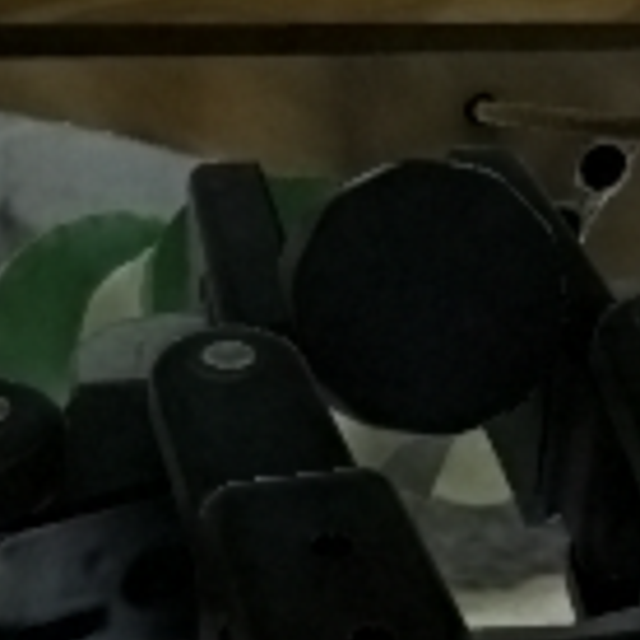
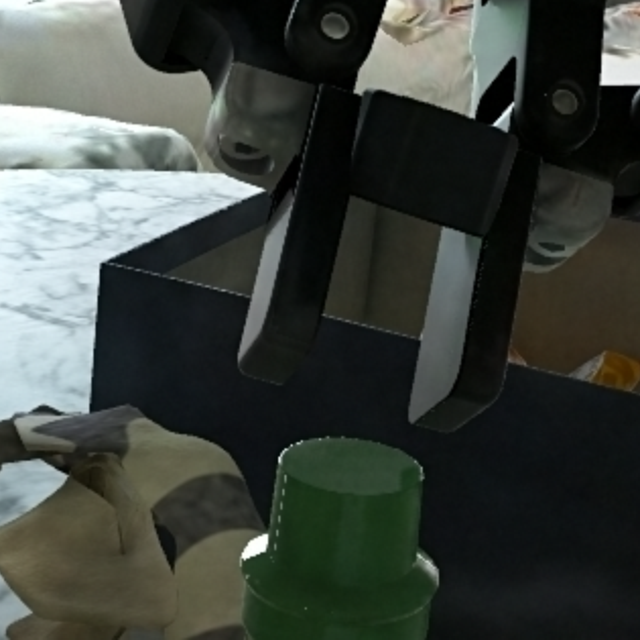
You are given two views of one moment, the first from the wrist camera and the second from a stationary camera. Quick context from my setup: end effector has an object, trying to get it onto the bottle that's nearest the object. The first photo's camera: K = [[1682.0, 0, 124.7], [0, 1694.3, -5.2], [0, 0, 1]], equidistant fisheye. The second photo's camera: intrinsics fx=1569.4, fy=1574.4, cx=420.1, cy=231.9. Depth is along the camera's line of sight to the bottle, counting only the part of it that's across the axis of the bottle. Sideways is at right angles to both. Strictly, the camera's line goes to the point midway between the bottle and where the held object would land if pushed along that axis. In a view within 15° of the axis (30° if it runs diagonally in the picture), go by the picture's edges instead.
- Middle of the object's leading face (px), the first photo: [397, 298]
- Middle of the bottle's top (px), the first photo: [314, 266]
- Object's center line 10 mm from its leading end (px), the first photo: [419, 300]
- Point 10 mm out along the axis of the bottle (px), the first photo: [348, 247]
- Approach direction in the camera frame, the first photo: [-0.25, 0.33, 0.91]
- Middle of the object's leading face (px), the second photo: [410, 214]
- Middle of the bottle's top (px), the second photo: [351, 465]
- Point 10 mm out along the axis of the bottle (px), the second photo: [358, 396]
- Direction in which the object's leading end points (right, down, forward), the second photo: [-0.32, 0.95, 0.02]
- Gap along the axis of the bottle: 0.0338 m
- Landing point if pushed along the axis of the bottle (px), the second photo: [383, 441]
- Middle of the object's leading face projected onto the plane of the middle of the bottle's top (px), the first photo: [271, 352]
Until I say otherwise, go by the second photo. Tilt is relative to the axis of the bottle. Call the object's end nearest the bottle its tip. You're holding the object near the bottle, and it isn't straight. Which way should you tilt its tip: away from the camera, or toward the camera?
away
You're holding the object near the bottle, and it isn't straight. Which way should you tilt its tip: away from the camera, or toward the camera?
away
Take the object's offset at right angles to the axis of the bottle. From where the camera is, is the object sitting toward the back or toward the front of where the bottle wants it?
back
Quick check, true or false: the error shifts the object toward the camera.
False
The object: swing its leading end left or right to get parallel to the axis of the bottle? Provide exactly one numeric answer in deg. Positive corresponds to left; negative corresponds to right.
-12
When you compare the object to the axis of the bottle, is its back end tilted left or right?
Right
